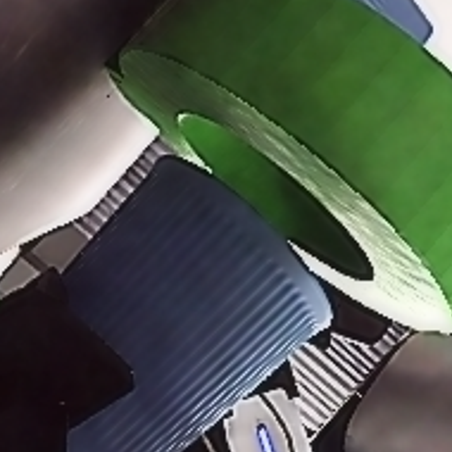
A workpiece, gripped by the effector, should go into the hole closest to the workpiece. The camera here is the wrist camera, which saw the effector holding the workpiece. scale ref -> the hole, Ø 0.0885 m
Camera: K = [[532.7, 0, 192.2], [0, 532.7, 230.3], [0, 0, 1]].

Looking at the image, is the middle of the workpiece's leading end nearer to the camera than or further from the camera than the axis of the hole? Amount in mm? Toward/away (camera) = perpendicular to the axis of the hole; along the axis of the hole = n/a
Can't tell exactly from this view: probably between 16 mm nearer and 2 mm further. I'd look again from closer, or from another side.
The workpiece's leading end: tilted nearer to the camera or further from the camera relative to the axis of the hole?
Further
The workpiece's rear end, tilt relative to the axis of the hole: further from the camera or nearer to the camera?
Nearer
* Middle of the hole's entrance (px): (270, 200)
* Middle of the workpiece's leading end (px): (239, 242)
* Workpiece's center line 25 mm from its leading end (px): (190, 292)
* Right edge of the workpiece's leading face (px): (325, 325)
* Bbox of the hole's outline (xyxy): [178, 113, 374, 281]
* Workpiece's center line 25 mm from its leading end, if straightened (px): (193, 296)
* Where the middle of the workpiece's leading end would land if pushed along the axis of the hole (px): (273, 202)
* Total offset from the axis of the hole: 2 mm
